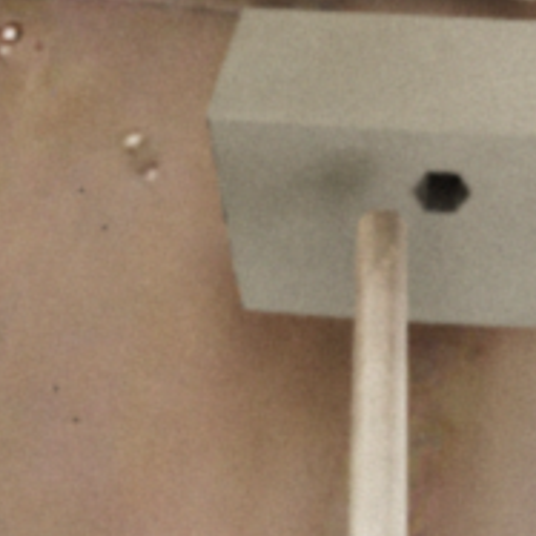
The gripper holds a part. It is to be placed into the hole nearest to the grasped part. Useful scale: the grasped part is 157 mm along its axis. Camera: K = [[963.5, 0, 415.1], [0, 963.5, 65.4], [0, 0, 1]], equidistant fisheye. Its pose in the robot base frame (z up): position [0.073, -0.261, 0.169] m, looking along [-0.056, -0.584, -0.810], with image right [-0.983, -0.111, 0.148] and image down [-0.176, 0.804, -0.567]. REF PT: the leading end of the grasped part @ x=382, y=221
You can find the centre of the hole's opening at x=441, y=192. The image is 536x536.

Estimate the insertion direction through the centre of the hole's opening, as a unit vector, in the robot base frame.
[0.00, -0.96, -0.28]

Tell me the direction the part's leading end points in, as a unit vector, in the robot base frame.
[0.10, -0.99, -0.10]

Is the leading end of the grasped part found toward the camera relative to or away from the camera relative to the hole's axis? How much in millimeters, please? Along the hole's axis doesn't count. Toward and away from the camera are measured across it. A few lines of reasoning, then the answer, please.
Leading end at x=382, y=221, hole at x=441, y=192
Gap along the axis ≈ 8.6 mm
Pushed straight in, it lands at x=389, y=169
Its miss has a component of 18.6 px toward the camera
Scale that way ≈ 5.86 px/mm
Offset = 18.6 / 5.86 = 3.2 mm
So: 3.2 mm toward

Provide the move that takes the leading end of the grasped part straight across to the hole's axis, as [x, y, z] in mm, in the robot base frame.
[-6.8, 0.7, -2.3]

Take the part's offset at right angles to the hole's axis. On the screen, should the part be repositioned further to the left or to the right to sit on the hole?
It should be repositioned further to the right.

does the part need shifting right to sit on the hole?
yes

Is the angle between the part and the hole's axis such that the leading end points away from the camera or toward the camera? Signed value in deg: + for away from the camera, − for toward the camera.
-11

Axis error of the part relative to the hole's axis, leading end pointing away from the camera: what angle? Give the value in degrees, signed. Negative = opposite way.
-11

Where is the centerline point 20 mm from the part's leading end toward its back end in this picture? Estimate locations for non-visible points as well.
x=379, y=385

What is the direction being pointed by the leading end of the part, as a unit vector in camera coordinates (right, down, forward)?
[0.00, -0.75, 0.66]

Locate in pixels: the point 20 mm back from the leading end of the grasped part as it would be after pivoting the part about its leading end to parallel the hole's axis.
x=364, y=367
